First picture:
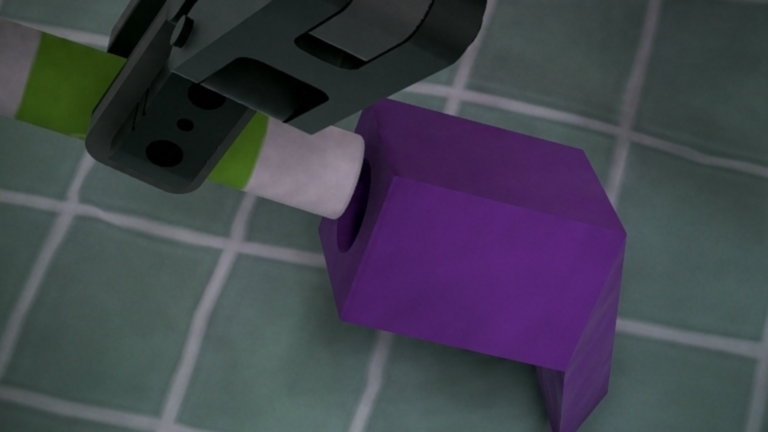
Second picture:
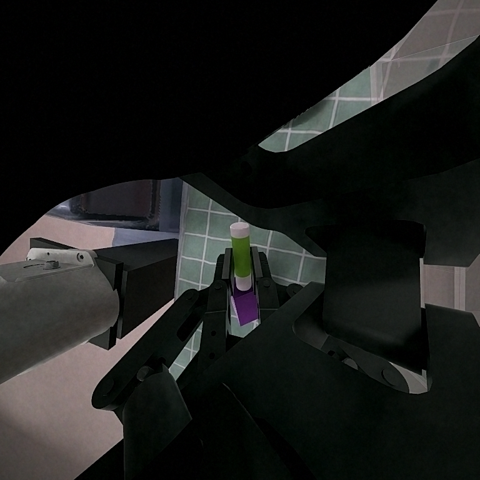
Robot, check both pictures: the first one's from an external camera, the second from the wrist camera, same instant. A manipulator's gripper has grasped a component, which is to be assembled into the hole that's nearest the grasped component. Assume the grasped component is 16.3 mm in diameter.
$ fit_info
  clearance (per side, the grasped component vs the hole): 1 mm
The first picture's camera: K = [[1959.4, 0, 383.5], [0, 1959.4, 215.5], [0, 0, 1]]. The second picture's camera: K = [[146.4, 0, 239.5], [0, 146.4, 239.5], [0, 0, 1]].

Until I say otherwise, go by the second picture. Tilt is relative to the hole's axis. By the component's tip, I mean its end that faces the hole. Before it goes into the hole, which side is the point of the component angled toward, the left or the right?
It's angled toward the left.

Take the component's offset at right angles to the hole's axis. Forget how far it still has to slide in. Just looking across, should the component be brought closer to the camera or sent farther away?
farther away
